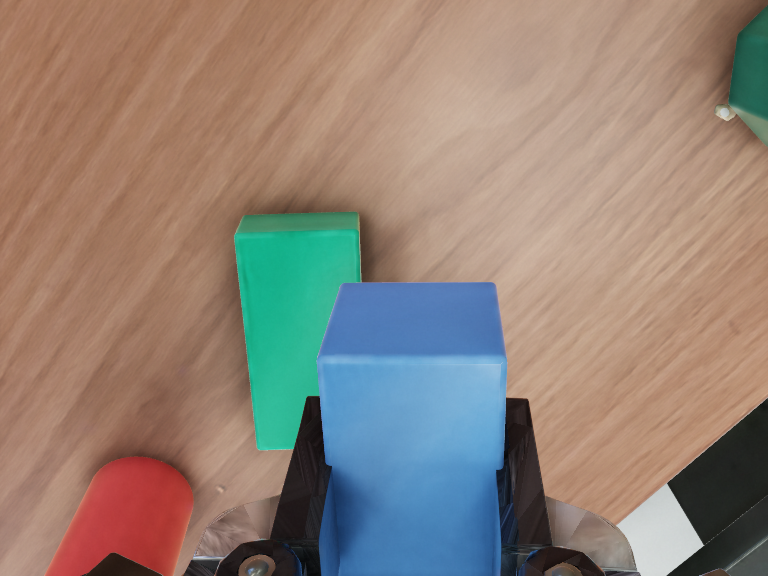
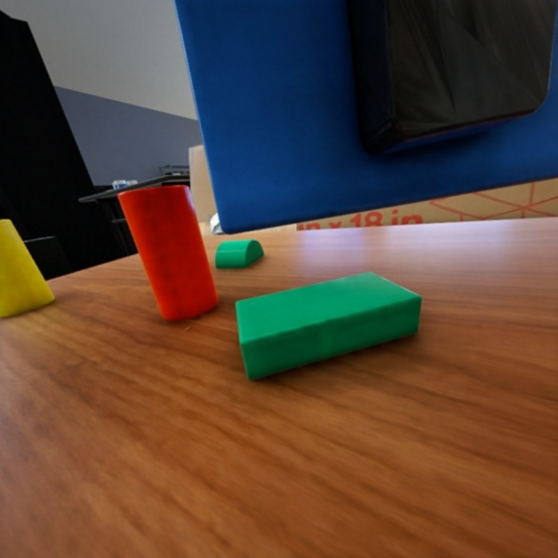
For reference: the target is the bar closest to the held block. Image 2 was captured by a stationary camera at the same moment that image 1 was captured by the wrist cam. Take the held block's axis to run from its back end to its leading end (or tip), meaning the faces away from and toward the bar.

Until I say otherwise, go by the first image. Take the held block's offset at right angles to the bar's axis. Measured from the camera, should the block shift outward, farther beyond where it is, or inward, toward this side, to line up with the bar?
Outward

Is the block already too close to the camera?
Yes

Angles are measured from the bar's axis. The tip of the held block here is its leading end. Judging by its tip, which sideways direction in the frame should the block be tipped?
Left

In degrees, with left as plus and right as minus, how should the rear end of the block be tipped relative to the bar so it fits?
-6.1°

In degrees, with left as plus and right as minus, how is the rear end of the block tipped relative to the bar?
+6.1°

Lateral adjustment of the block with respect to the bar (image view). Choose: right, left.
Left
